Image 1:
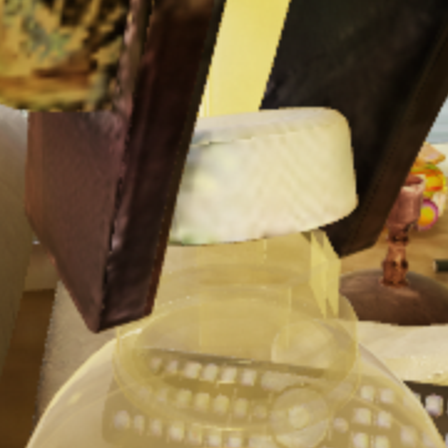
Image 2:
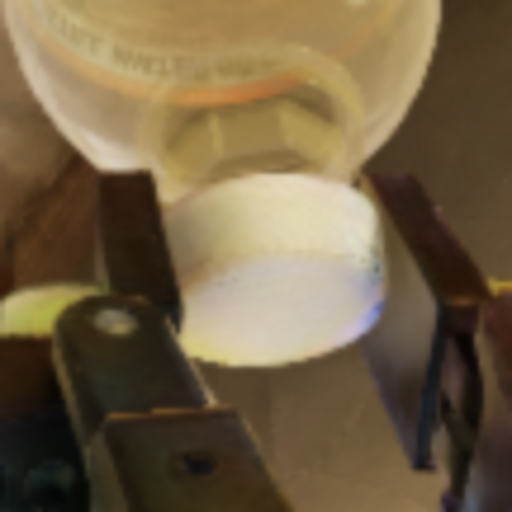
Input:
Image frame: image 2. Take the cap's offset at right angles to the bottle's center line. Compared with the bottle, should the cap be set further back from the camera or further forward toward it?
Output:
Further forward
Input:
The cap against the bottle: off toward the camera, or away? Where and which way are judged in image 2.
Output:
away
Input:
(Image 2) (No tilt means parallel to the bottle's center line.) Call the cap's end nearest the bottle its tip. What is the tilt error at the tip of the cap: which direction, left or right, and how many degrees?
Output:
Right, 2°
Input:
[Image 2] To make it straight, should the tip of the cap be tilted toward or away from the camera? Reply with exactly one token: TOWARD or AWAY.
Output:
AWAY
